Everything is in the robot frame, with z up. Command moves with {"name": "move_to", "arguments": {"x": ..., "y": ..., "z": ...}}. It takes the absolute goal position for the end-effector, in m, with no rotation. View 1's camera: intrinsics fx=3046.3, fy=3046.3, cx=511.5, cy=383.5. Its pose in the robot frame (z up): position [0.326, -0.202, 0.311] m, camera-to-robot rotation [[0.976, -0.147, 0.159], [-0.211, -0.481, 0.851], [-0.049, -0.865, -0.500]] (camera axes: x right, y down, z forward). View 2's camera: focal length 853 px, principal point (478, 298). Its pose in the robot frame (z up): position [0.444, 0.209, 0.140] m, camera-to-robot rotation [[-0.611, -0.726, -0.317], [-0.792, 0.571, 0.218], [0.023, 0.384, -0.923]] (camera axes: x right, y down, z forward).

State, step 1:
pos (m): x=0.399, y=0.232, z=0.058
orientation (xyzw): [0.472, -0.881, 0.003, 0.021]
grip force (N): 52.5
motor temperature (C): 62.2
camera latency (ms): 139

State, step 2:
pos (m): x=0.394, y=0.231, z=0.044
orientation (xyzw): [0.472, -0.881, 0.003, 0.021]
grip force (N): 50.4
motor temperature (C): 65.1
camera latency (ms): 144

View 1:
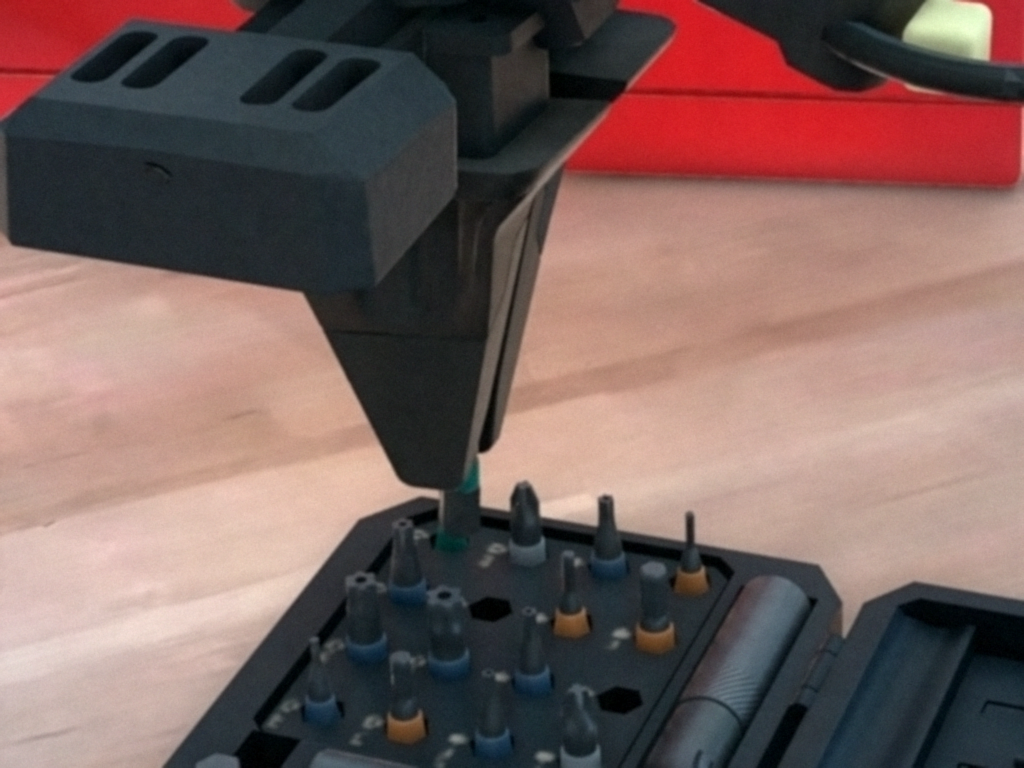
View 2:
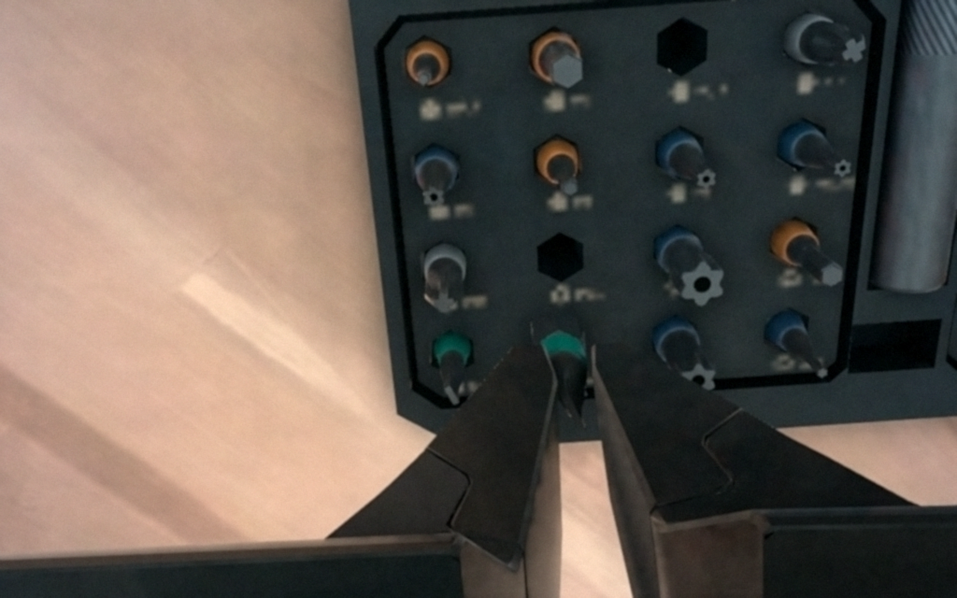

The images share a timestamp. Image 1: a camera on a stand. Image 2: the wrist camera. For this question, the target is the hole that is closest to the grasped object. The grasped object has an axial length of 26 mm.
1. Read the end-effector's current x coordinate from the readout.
0.394
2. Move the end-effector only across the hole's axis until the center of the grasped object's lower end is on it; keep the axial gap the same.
{"name": "move_to", "arguments": {"x": 0.397, "y": 0.226, "z": 0.044}}
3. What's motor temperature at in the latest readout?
65.1 C
